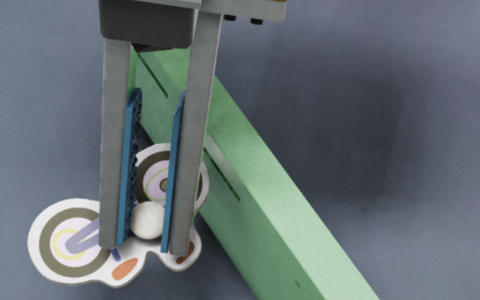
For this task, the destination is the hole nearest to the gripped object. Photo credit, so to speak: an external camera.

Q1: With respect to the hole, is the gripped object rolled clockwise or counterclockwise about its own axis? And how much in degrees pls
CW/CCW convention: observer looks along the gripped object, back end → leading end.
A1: Clockwise, 8°
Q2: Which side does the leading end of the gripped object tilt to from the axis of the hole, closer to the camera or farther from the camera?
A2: Closer
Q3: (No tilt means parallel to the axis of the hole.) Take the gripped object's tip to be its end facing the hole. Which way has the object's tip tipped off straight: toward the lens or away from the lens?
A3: Toward the lens, by 3°.
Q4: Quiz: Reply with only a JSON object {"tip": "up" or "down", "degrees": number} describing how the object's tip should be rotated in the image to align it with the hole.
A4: {"tip": "down", "degrees": 2}
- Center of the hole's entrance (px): (218,170)
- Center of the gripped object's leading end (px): (203,161)
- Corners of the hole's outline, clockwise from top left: (198,137), (240,198), (239,203), (198,143)
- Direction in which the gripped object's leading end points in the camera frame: [0.82, -0.47, 0.31]
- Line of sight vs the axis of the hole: 75°
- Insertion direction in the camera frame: [0.82, -0.44, 0.36]
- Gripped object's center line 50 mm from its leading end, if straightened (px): (82,225)
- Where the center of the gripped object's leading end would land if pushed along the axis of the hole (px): (209,158)
